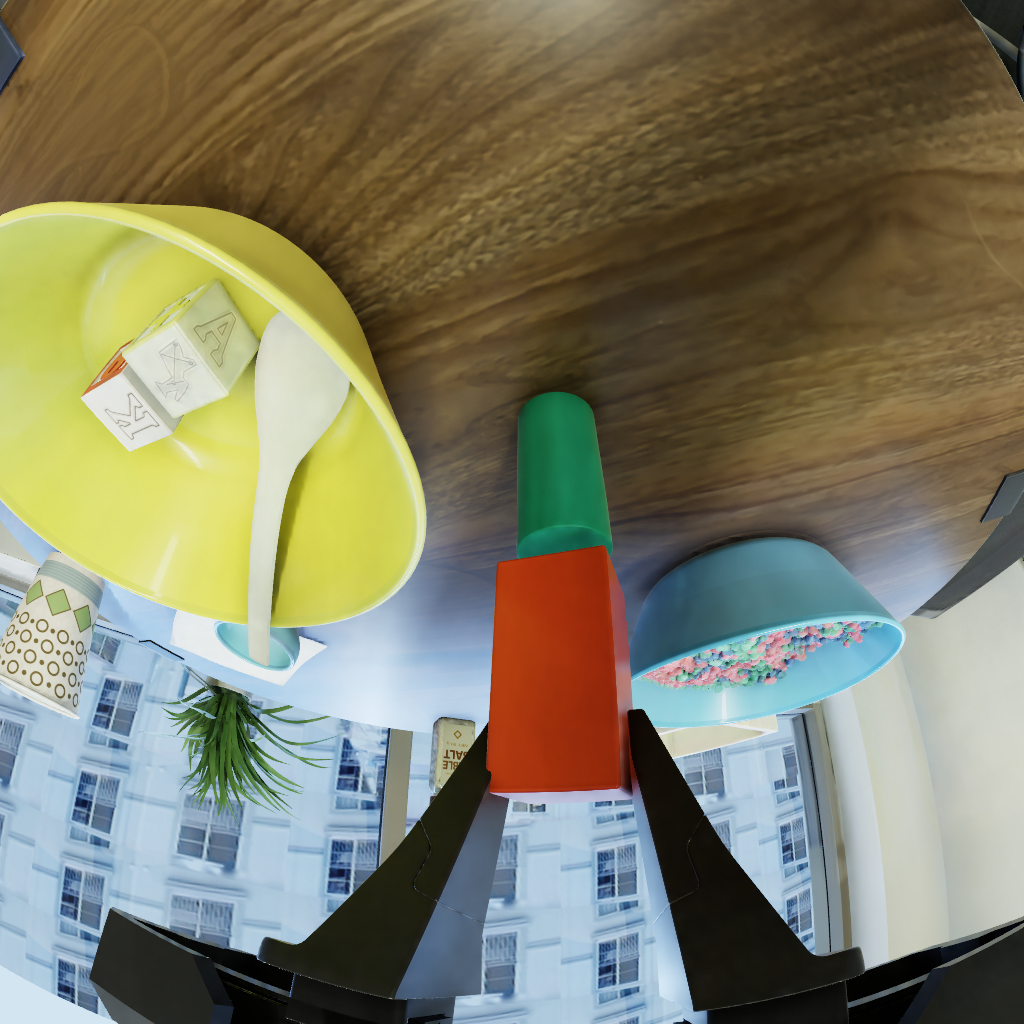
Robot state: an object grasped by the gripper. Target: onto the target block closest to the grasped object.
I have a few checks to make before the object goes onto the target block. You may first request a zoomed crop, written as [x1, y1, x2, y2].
[350, 450, 840, 940]
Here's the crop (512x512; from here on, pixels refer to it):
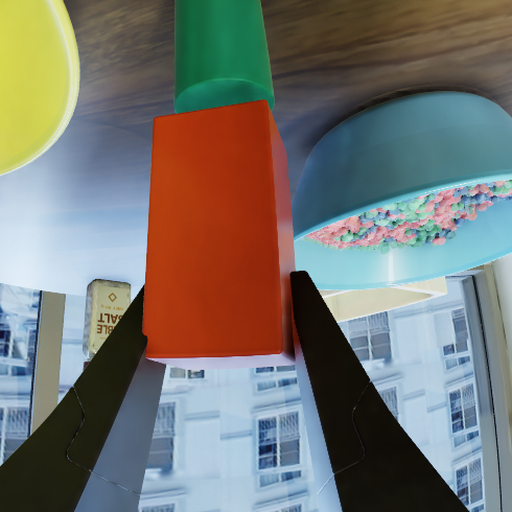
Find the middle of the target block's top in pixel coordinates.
[224, 108]
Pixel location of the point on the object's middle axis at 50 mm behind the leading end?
[227, 323]
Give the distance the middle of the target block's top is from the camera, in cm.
14.9 cm
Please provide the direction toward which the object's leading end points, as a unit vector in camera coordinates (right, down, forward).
[0.03, -0.80, 0.60]
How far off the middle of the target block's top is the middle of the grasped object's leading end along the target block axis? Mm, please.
10 mm
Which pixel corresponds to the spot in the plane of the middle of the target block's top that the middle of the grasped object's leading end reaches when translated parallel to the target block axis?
[222, 102]
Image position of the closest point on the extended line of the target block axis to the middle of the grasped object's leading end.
[225, 140]
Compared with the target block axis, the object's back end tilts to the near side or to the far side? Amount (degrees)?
0°
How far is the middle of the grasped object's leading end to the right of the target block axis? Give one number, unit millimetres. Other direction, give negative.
0
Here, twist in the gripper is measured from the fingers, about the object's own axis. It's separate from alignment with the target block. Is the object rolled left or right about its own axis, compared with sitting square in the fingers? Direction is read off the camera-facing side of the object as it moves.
Left
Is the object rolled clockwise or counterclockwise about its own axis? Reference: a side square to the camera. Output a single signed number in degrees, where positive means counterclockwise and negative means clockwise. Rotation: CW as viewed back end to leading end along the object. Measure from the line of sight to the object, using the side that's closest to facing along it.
14
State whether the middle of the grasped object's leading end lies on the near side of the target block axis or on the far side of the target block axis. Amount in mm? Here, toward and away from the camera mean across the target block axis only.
Near side, 3 mm
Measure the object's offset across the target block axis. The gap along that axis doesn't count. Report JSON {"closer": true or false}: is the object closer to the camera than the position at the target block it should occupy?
{"closer": true}
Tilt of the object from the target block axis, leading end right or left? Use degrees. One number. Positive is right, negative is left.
0
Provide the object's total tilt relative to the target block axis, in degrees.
0°
